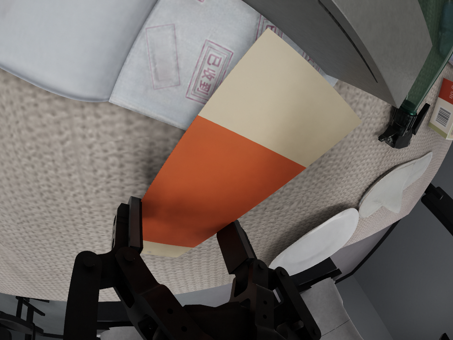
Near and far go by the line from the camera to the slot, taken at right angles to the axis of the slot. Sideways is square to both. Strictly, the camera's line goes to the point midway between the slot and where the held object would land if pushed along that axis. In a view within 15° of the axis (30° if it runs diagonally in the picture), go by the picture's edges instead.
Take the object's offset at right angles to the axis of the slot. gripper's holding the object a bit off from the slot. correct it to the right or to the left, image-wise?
to the left
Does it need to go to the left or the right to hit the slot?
left
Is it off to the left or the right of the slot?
right
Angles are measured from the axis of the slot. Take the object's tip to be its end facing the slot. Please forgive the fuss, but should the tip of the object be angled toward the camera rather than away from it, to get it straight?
No
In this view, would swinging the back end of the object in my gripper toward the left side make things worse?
Yes
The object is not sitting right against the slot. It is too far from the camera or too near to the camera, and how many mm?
Too near to the camera, by 6 mm.
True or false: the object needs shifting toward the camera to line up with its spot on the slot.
False
